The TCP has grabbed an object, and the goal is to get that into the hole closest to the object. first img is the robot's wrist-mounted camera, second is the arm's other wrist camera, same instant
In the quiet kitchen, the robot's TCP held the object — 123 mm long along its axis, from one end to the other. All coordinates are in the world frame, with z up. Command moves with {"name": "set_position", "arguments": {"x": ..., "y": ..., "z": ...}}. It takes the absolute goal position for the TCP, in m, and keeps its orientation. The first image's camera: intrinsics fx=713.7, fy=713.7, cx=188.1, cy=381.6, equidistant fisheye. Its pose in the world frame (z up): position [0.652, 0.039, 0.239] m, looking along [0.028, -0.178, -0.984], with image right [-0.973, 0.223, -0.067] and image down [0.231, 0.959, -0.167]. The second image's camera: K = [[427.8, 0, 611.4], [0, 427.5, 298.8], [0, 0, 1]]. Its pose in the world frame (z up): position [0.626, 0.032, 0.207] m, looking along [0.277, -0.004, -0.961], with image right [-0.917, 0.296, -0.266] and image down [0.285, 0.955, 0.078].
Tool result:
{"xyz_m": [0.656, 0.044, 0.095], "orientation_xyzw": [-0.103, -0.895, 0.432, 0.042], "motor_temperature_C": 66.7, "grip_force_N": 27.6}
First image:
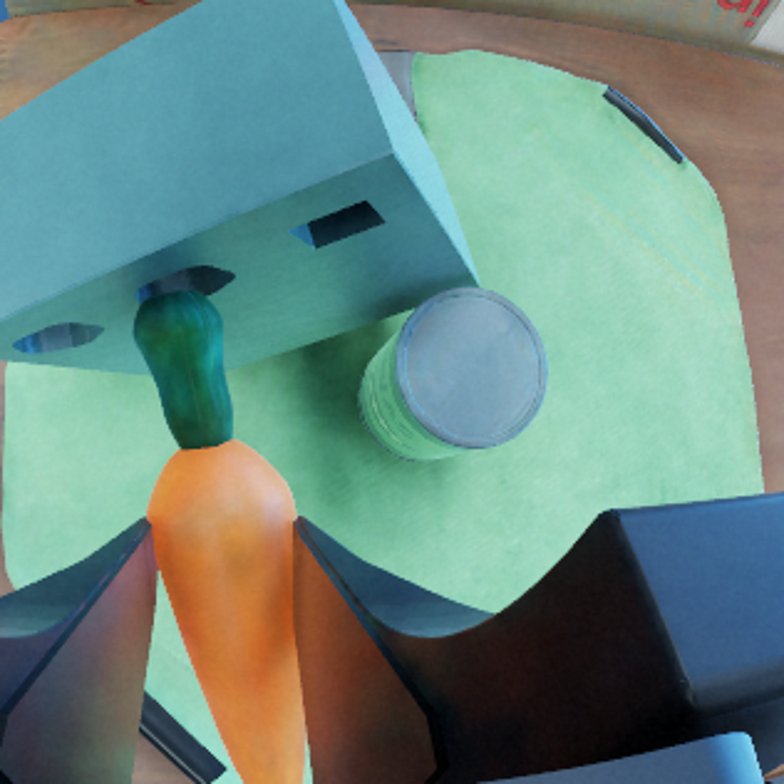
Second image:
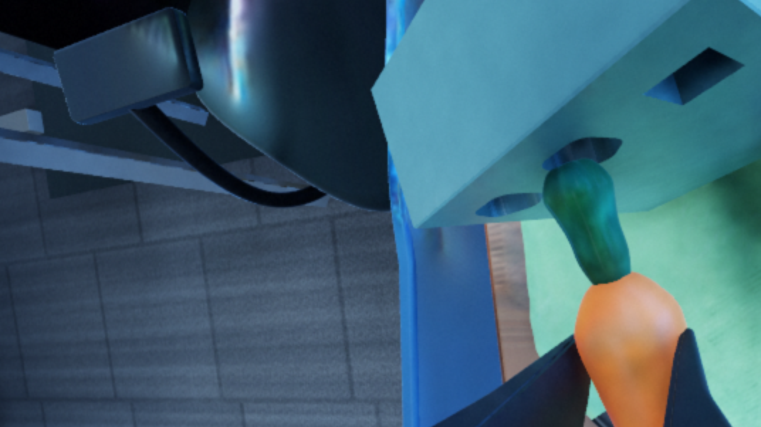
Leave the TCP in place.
{"name": "set_position", "arguments": {"x": 0.656, "y": 0.044, "z": 0.095}}
